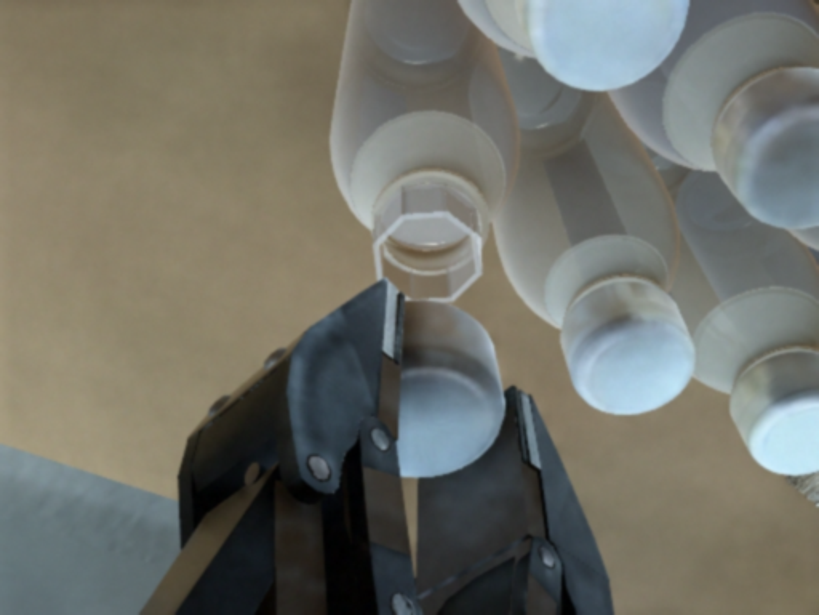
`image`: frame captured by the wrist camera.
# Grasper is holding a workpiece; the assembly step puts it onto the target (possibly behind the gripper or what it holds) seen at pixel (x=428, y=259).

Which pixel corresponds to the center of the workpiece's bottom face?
(417, 364)
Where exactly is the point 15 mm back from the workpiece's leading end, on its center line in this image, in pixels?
(422, 411)
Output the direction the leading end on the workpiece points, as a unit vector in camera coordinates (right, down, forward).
[-0.06, -0.55, 0.83]
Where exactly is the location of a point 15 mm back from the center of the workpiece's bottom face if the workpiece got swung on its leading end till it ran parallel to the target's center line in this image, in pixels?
(418, 413)
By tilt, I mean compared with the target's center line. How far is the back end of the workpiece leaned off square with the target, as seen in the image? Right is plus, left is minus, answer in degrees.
3°
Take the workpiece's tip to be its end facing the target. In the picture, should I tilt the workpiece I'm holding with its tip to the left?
No
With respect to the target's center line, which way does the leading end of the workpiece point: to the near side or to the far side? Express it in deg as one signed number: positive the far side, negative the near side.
+2
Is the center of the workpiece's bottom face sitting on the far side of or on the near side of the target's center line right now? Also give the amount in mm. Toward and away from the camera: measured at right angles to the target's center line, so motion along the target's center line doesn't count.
Far side, 5.4 mm
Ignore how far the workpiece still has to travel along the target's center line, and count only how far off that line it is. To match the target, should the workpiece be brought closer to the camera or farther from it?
Closer
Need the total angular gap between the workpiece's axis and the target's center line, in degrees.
3°
